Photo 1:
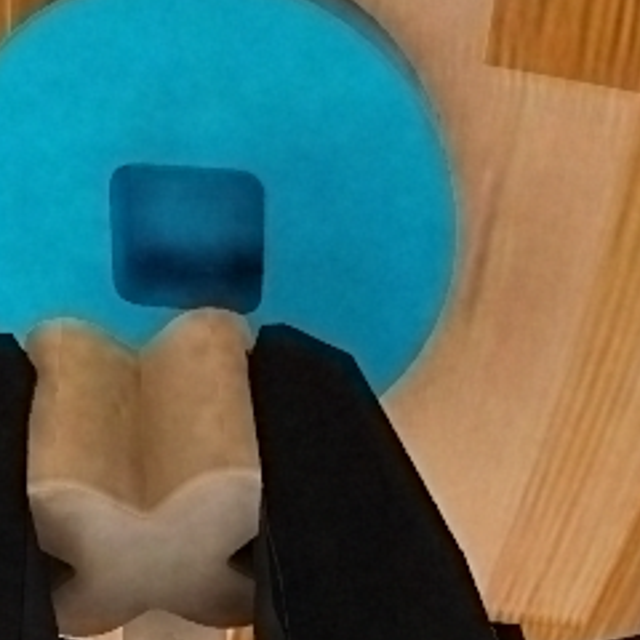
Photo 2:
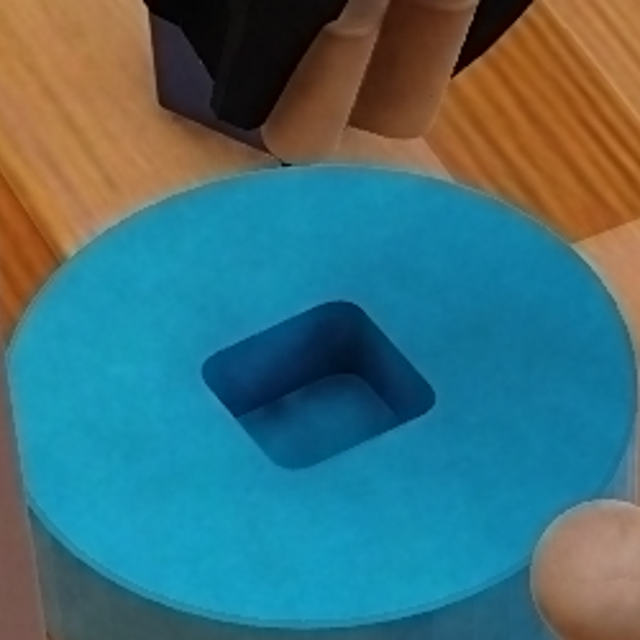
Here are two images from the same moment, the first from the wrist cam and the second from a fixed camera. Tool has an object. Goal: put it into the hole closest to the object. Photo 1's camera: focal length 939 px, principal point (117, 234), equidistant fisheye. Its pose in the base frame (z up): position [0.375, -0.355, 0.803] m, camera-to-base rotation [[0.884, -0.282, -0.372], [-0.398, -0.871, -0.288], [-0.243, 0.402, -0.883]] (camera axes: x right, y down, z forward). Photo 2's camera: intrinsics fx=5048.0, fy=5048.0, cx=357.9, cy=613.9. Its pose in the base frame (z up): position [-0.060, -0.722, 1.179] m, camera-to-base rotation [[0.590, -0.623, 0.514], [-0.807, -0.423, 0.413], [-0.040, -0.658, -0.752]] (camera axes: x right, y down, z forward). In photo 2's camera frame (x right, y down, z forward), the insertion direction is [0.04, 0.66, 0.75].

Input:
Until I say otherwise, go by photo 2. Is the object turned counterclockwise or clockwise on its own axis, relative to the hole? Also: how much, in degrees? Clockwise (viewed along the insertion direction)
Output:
counterclockwise, 2°
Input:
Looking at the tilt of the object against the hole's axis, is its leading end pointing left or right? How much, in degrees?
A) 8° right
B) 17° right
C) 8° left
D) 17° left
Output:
D
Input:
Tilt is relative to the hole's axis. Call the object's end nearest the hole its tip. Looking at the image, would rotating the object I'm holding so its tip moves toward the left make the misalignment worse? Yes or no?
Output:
Yes
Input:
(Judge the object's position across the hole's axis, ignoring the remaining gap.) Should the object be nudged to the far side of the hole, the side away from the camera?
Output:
No
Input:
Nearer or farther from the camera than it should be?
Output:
farther
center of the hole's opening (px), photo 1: (186, 240)
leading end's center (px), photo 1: (142, 399)
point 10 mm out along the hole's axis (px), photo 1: (175, 266)
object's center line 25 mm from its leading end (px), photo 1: (150, 568)
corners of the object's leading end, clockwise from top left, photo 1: (17, 320), (250, 302), (249, 465), (48, 480)
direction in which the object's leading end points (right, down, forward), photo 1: [-0.01, -0.54, 0.84]
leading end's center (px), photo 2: (313, 87)
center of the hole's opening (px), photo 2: (317, 384)
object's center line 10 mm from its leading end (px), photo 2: (332, 33)
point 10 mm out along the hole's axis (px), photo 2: (314, 334)
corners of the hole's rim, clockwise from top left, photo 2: (189, 364), (346, 291), (446, 403), (287, 479)
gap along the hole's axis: 52.6 mm
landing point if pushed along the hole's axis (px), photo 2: (330, 358)
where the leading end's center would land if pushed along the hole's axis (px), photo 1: (211, 224)
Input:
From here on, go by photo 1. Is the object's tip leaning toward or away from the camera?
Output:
It's leaning toward the camera.
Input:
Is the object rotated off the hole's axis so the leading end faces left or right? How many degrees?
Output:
left, 17°
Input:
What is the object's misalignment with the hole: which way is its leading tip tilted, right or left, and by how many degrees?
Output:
Left, 17 degrees
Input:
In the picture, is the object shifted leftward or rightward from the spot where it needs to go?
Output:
It's shifted rightward.
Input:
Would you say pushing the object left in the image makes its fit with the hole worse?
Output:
No
